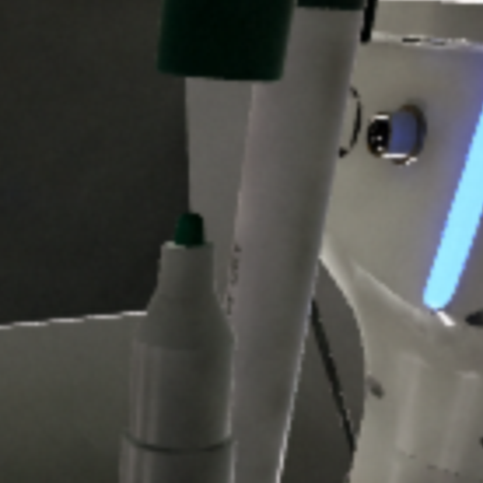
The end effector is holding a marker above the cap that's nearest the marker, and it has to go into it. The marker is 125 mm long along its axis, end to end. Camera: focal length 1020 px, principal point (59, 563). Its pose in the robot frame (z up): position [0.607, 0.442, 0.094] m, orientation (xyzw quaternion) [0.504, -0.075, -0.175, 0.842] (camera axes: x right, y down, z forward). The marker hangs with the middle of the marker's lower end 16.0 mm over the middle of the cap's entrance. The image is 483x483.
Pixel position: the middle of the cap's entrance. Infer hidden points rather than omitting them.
(218, 75)
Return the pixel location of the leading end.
(190, 212)
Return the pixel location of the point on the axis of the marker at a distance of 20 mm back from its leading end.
(183, 363)
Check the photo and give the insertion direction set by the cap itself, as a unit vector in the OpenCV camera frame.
[0.05, -0.88, -0.48]
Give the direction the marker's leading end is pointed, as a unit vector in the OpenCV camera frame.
[-0.01, -0.89, -0.46]
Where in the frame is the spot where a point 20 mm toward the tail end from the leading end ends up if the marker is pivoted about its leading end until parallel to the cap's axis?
(174, 362)
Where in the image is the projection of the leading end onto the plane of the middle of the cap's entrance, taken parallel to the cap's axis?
(205, 76)
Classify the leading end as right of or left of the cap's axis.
Left
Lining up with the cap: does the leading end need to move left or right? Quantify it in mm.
1.5 mm right
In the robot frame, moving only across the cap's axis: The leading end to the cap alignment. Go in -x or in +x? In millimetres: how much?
0.7 mm +x
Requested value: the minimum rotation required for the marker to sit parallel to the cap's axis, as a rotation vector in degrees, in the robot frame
[0, -4, 0]
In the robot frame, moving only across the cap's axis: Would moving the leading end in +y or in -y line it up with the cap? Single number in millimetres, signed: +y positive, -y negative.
-3.4
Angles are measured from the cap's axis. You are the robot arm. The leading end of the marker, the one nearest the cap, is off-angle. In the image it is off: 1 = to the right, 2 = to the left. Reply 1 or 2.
2
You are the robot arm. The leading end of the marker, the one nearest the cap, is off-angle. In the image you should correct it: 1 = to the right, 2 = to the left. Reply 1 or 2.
1
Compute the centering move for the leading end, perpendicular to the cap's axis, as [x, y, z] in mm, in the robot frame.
[0.7, -3.4, 0.0]
